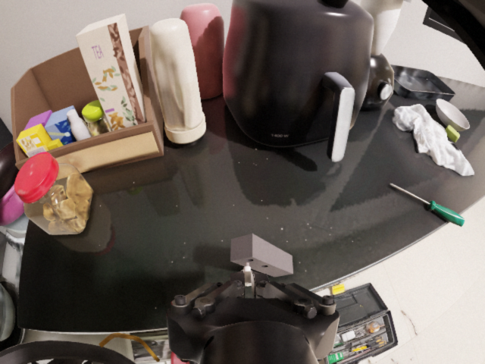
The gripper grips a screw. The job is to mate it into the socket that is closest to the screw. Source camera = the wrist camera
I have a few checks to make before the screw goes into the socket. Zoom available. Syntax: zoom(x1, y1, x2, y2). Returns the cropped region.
zoom(210, 220, 310, 320)
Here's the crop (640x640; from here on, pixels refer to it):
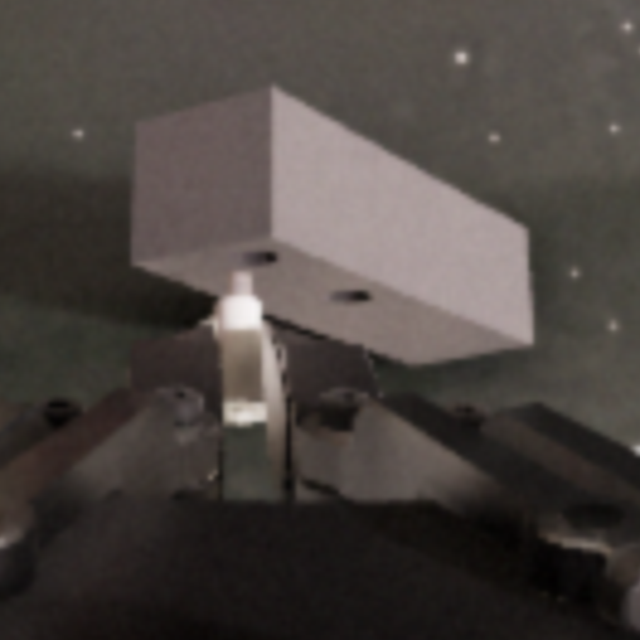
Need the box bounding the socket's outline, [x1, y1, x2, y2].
[225, 250, 278, 265]
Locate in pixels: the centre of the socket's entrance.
[252, 258]
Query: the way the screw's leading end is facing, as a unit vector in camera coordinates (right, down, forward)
[0.01, -0.72, 0.70]
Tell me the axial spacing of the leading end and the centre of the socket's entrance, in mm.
2.7
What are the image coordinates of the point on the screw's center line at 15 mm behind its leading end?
[238, 361]
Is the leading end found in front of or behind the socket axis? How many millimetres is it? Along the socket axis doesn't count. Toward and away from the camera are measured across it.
Hard to tell from this view: somewhere between 2.0 mm in front and 10.0 mm behind. A closer look or another angle would help.
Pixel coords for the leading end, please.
[238, 274]
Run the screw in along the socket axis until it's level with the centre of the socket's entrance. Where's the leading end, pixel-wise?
[238, 257]
